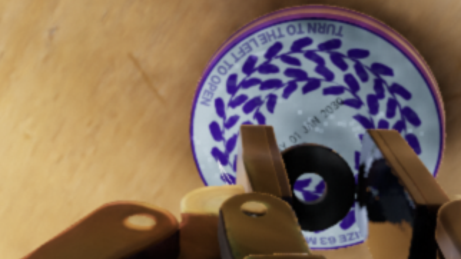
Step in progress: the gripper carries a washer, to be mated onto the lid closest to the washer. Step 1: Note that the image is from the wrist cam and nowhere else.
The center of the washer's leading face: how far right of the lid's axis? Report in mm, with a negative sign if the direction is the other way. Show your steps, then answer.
Leading end at (308, 185), lid at (310, 135)
Gap along the axis ≈ 34.5 mm
Pushed straight on, it lands at (314, 134)
Its miss has a component of 3.1 px right
Scale that way ≈ 3.93 px/mm
Offset = 3.1 / 3.93 = 0.8 mm
Answer: 0.8

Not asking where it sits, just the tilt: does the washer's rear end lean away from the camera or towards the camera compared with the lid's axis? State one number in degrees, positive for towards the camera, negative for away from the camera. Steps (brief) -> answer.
Leading end at (308, 185)
10 mm back along its center line: (316, 199)
If it were straight, that would be at (306, 204)
The difference has a component of 5.6 px towards the camera
At about 4.43 px/mm, that's 5.6 / 4.43 = 1.3 mm
Its rear end leans asin(1.3 / 10) = 7° that way, so its leading end points away from the camera
Answer: 7
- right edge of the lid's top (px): (412, 147)
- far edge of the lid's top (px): (301, 223)
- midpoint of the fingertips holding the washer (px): (311, 169)
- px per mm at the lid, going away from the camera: 3.6
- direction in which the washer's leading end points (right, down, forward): [0.05, -0.17, 0.98]
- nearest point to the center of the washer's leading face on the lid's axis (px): (304, 187)
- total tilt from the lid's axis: 13°
